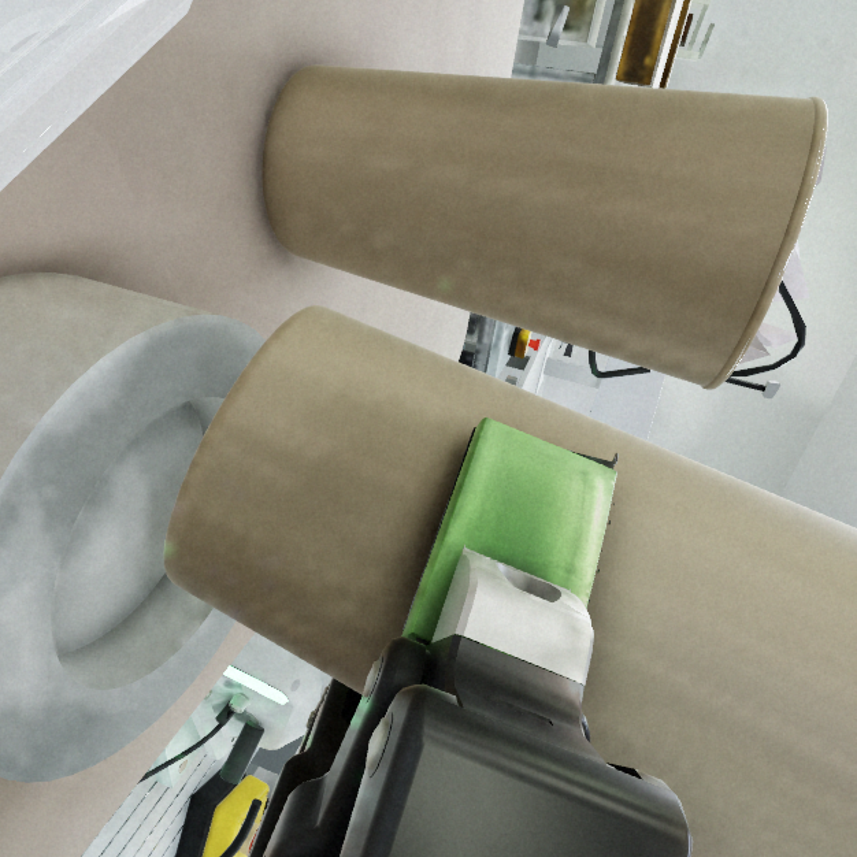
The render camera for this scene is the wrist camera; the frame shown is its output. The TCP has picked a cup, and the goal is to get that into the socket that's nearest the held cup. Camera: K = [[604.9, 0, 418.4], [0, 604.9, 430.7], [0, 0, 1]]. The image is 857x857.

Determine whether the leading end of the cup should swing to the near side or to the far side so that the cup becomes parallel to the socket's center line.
far side

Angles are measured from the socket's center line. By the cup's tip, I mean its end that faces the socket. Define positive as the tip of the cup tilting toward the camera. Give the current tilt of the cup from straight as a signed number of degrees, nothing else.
16

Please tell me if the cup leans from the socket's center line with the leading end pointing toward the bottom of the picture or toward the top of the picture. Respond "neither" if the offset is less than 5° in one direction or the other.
up

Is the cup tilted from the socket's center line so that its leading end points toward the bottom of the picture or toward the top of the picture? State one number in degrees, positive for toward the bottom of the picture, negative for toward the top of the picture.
-6

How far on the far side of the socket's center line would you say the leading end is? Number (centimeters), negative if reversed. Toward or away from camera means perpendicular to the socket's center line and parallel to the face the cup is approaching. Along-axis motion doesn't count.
-1.38
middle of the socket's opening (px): (179, 539)
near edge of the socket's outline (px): (75, 520)
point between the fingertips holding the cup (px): (482, 475)
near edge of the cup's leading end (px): (211, 412)
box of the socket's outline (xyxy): [52, 397, 261, 689]
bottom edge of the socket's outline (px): (115, 688)
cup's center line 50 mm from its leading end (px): (454, 540)
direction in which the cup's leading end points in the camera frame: [-0.90, -0.44, -0.01]
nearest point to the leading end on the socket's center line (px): (231, 559)
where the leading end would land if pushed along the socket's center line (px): (193, 421)
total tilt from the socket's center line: 17°
